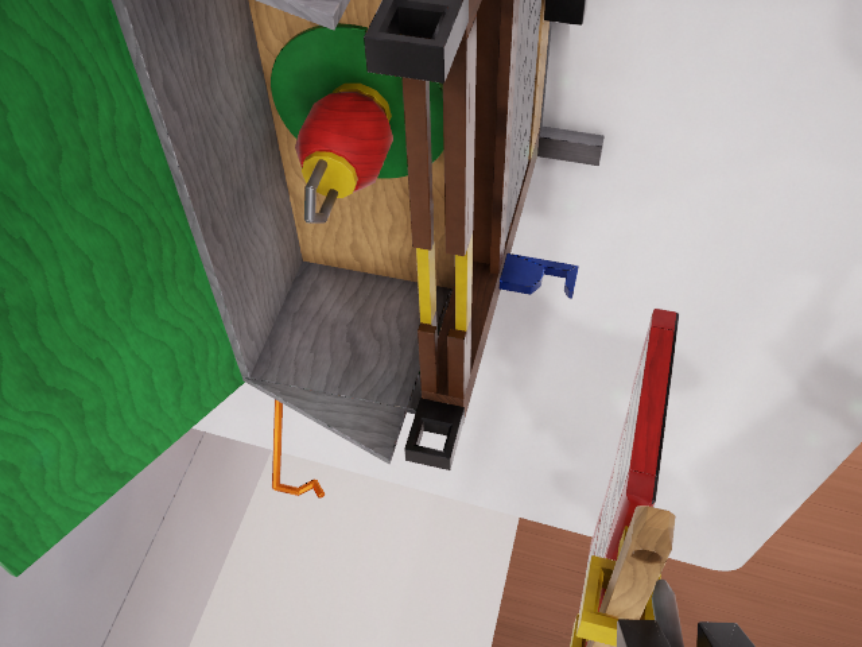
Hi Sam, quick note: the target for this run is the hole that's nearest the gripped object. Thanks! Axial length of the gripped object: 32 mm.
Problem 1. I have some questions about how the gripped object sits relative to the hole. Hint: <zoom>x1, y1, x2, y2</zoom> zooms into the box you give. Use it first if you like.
<zoom>590, 487, 750, 647</zoom>
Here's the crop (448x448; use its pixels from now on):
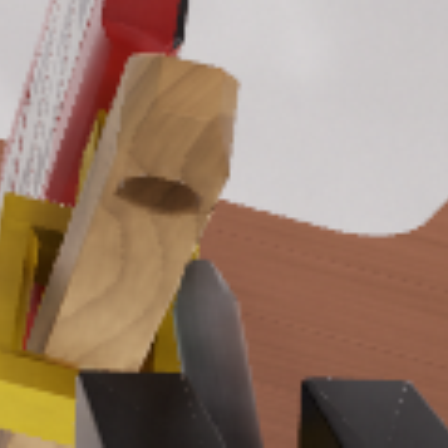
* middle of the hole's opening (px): [160, 195]
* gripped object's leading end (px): [198, 262]
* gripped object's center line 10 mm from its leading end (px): [216, 377]
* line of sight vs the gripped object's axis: 61.0°
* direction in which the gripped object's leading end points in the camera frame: [0.04, -0.70, 0.71]
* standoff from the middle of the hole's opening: 3 mm
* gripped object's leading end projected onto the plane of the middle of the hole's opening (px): [202, 225]
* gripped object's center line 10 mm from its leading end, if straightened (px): [184, 380]

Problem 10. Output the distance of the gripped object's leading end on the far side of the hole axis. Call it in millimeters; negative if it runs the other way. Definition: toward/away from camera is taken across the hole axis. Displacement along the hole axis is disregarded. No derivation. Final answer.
4

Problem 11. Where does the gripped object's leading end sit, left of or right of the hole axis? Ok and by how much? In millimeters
4 mm right

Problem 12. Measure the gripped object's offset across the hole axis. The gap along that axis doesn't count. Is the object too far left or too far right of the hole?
right

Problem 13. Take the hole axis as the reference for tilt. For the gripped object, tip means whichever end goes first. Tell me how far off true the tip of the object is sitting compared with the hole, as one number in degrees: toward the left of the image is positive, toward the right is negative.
13.6°

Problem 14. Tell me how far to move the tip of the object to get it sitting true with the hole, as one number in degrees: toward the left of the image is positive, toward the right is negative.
-13.6°

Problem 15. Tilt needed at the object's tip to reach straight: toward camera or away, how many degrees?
Toward, 6.9°
